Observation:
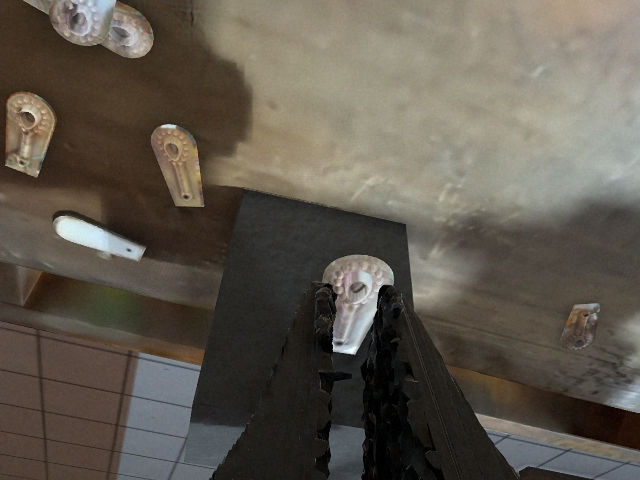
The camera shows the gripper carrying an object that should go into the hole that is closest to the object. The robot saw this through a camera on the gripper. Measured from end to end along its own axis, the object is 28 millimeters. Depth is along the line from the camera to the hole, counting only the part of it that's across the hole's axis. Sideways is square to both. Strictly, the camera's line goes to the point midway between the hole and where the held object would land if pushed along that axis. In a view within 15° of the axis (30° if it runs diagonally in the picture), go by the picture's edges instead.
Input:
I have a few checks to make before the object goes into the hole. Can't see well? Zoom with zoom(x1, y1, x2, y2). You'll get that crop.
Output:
zoom(220, 200, 470, 450)
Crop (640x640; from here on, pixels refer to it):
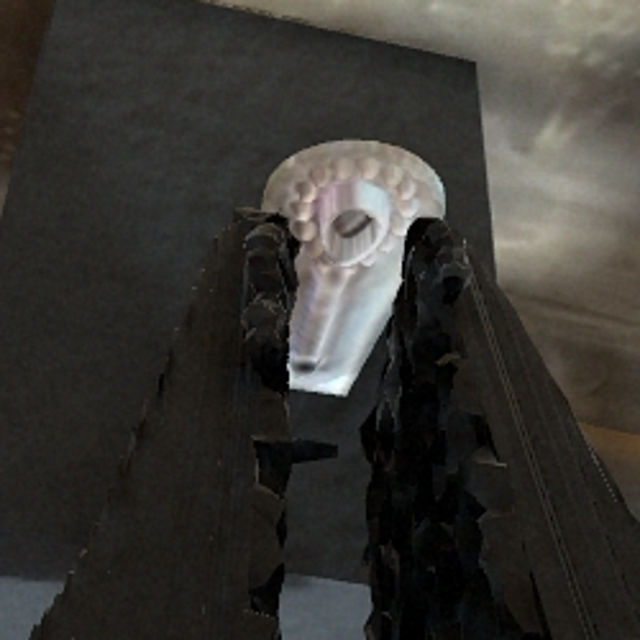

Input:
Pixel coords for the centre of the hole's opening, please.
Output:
(269, 449)

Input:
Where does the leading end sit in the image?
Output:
(292, 384)

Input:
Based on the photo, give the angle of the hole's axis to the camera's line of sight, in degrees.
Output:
31.7

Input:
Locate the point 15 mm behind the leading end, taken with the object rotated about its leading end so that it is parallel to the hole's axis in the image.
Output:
(348, 274)

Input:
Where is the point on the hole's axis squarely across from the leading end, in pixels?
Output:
(311, 367)

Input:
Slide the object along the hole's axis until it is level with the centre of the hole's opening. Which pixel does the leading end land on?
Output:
(251, 465)

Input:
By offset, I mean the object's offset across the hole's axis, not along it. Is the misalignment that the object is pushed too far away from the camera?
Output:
No

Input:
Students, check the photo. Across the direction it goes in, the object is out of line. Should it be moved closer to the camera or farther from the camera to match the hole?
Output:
Farther

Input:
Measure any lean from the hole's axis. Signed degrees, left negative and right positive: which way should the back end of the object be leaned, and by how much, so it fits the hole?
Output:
+4.3°

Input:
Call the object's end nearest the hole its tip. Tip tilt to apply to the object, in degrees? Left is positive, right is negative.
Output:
+4.3°
